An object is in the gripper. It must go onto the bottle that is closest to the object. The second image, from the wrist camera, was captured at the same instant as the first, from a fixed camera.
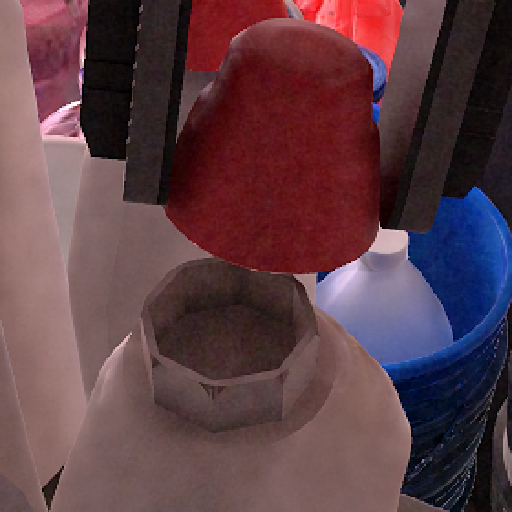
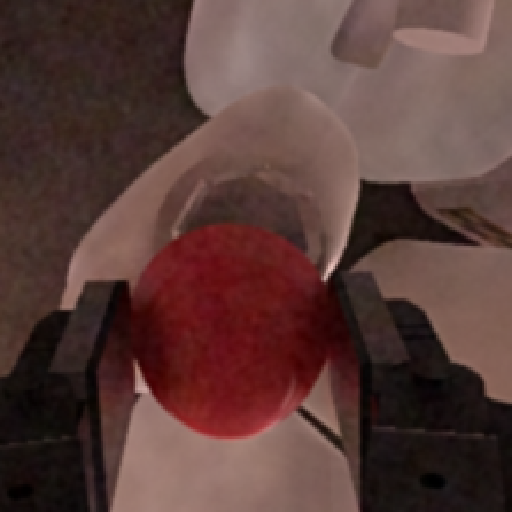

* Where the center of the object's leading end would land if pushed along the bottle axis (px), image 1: (267, 254)
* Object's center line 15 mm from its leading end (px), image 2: (229, 348)
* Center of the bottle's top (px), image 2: (254, 240)
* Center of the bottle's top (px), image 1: (228, 317)
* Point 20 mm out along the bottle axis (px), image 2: (276, 244)
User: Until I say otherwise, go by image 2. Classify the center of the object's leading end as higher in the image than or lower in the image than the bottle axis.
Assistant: Lower
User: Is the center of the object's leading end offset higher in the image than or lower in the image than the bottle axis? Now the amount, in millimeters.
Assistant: Lower, 13.8 mm
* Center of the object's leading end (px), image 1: (268, 208)
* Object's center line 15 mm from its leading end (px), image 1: (287, 126)
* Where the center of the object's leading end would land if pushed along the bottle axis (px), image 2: (221, 316)
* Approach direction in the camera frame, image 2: [-0.12, 0.03, 0.99]
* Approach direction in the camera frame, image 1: [-0.02, 0.64, 0.77]
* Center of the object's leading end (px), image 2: (230, 323)
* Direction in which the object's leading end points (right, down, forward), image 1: [-0.18, 0.73, 0.66]
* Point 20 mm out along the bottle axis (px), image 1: (227, 224)
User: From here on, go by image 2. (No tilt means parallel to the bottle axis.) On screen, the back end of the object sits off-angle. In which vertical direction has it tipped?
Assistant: Down
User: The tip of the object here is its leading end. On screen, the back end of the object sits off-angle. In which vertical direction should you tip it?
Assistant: Up
